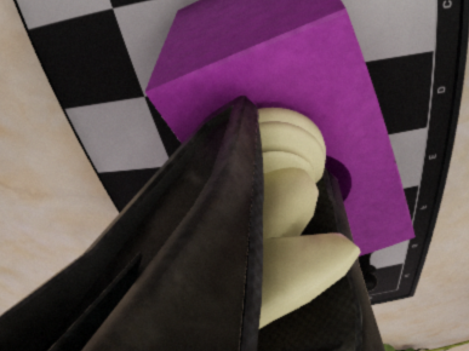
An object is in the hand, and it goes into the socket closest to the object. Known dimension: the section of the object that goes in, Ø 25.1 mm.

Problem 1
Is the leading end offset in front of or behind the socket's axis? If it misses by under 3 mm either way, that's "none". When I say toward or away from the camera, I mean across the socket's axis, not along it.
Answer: In front
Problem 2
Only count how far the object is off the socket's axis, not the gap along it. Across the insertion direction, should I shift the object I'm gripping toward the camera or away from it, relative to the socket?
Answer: I should shift it away from the camera.
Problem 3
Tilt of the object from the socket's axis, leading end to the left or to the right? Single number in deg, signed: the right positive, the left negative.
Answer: -2
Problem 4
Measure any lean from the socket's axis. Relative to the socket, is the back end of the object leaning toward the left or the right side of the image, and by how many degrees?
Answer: Toward the right side, 2 degrees
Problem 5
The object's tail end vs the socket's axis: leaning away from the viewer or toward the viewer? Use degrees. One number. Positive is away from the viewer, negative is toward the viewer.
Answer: -2
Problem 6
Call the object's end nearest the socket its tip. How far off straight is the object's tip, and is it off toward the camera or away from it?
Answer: 2°, away from the camera
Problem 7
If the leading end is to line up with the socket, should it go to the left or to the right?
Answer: Right
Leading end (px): (269,151)
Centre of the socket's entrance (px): (301,190)
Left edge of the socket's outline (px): (251,195)
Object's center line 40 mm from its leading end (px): (284,312)
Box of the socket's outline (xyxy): [251, 152, 351, 221]
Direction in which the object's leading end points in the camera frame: [0.00, -0.49, 0.87]
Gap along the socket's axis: 2.6 mm
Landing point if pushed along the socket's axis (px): (268,144)
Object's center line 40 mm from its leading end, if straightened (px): (277,316)
